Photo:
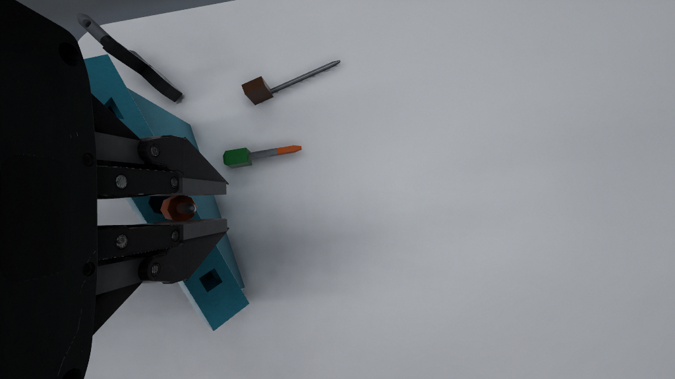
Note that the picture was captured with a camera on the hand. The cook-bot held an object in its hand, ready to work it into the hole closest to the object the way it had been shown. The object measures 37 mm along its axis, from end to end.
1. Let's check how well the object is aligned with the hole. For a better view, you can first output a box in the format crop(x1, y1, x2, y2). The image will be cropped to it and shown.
crop(100, 160, 200, 260)
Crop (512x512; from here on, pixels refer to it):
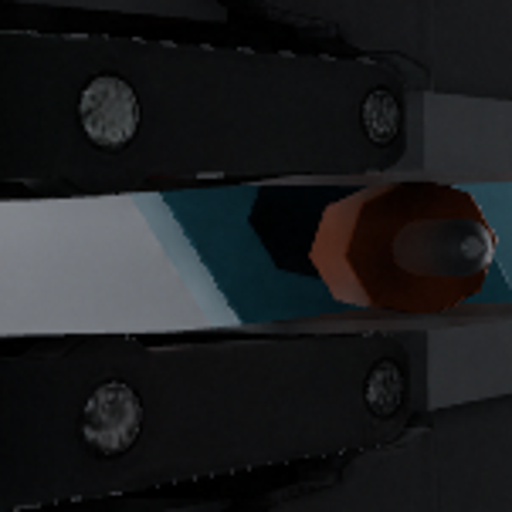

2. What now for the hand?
Move the object 2 mm left and 4 mm up in the image. Then slide it straight in.

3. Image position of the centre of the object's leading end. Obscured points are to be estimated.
(382, 247)

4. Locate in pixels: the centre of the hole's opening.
(330, 212)

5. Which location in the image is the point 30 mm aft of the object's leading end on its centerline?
(455, 247)

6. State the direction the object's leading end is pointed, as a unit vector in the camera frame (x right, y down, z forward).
[-0.61, 0.05, 0.79]

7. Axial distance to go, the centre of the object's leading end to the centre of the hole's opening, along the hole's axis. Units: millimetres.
Can't tell exactly from nearly end-on: probably 6 to 27 mm. A look from the side would help.

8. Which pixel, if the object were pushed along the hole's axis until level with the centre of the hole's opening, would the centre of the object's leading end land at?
(351, 248)

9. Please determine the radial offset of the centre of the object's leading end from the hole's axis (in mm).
4 mm

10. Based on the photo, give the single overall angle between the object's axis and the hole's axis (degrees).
0°
